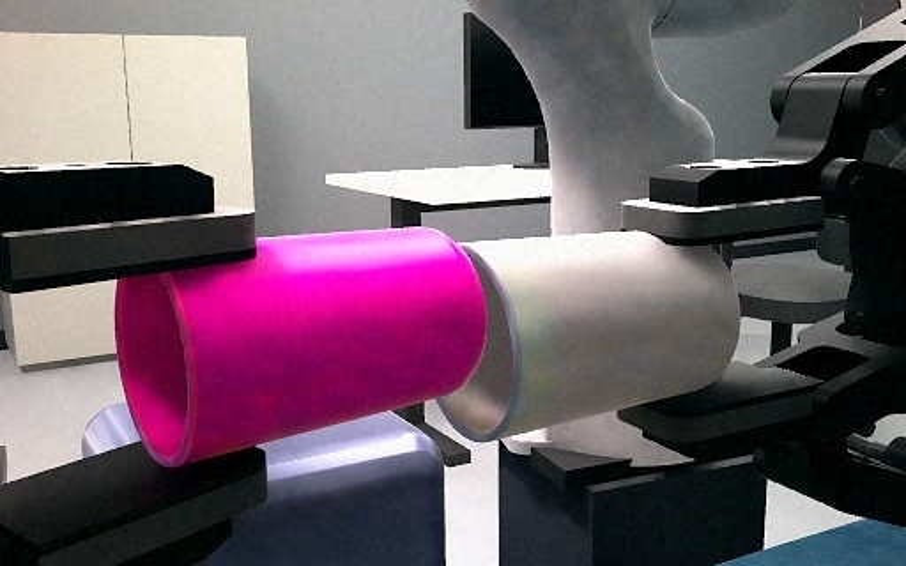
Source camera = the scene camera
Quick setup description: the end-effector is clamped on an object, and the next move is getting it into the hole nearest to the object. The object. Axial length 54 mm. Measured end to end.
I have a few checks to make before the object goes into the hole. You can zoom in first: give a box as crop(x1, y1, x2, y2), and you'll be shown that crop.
crop(20, 26, 560, 566)
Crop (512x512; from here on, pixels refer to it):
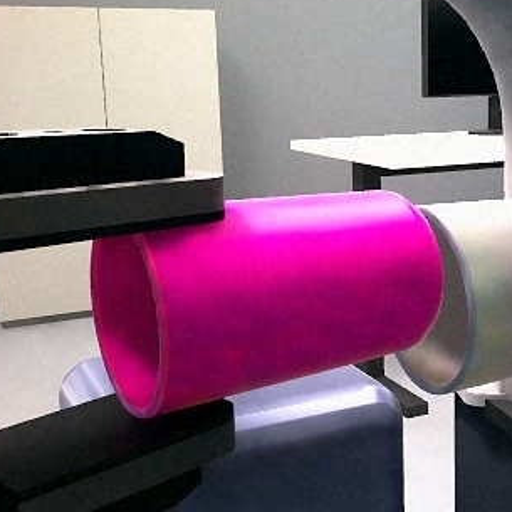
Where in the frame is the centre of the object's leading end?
(404, 268)
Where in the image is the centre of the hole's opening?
(420, 300)
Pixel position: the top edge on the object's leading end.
(392, 195)
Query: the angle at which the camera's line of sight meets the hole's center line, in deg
62
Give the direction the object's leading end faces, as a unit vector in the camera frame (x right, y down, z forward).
[0.81, -0.12, 0.57]
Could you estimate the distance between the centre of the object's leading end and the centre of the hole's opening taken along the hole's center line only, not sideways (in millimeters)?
3.2
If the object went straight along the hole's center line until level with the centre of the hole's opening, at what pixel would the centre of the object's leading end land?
(419, 265)
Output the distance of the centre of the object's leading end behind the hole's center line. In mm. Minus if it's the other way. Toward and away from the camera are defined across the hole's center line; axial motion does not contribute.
-1.4
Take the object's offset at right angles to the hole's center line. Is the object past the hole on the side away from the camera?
No
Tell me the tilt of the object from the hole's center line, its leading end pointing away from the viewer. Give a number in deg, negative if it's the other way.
7
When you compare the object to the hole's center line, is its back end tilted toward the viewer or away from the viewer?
toward
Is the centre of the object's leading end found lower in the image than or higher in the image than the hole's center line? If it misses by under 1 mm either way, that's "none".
higher
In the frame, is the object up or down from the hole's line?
It's up from the line in the frame.
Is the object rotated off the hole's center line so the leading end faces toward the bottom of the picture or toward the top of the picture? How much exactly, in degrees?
1° up
